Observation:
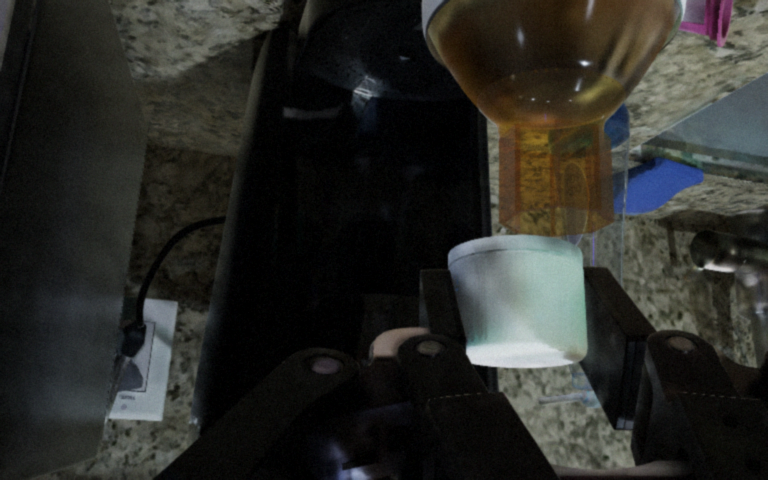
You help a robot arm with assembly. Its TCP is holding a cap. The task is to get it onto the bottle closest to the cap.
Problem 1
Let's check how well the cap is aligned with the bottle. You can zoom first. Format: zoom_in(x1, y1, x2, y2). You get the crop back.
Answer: zoom_in(340, 80, 700, 440)
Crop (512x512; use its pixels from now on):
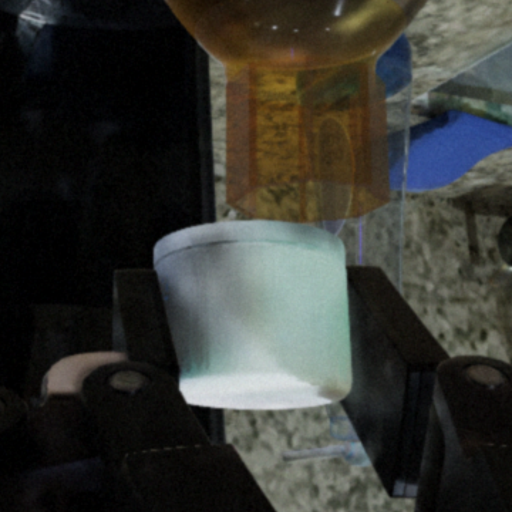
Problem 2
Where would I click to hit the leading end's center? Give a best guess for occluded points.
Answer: [246, 249]
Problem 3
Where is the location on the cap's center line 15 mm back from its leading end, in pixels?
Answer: [248, 336]
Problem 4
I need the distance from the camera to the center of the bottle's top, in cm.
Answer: 16.9 cm
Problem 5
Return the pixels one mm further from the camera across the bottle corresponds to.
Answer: 1.7
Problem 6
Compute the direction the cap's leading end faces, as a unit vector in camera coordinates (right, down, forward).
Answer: [0.05, -0.94, 0.33]
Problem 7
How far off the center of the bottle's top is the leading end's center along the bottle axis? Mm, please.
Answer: 8.2 mm
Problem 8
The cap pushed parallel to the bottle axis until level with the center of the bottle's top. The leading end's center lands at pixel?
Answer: [246, 203]
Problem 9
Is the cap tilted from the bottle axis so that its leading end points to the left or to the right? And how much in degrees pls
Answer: 1° left
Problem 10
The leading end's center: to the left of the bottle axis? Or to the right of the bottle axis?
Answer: Left
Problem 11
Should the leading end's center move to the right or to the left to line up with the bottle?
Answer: Right
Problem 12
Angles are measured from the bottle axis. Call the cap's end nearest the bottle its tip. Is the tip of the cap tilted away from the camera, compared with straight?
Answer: Yes
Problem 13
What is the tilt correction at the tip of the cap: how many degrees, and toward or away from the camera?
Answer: 4° toward the camera
